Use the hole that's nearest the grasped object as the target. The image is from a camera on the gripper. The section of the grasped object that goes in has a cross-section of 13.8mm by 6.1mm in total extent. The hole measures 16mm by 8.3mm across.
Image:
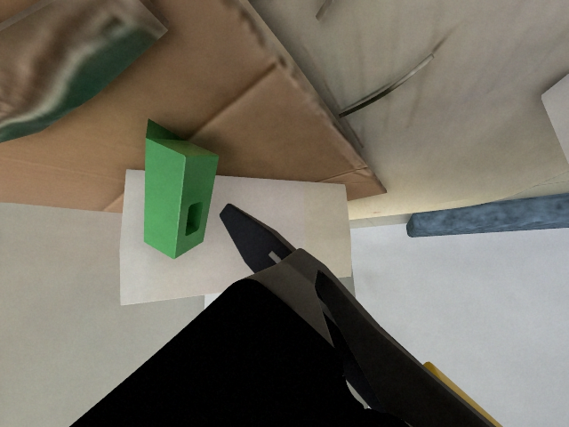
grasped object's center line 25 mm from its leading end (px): (259, 244)
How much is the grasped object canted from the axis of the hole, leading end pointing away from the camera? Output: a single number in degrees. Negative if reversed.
2
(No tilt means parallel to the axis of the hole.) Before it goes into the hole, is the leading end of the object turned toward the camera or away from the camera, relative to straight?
away
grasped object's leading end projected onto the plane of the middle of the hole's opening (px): (213, 203)
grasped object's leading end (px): (224, 208)
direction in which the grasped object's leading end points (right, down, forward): [-0.72, -0.65, 0.26]
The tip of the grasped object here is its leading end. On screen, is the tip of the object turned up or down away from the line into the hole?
up
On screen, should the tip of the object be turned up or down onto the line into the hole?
down
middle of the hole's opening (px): (194, 218)
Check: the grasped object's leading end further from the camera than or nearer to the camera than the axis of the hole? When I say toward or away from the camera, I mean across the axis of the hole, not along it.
further
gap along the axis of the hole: 6.6 mm
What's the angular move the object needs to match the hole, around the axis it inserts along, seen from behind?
16 degrees counterclockwise
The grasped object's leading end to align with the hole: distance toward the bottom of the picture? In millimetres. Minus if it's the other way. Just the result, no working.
10.3
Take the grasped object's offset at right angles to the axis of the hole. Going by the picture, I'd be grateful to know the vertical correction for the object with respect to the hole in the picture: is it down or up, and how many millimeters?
Down, 10.3 mm
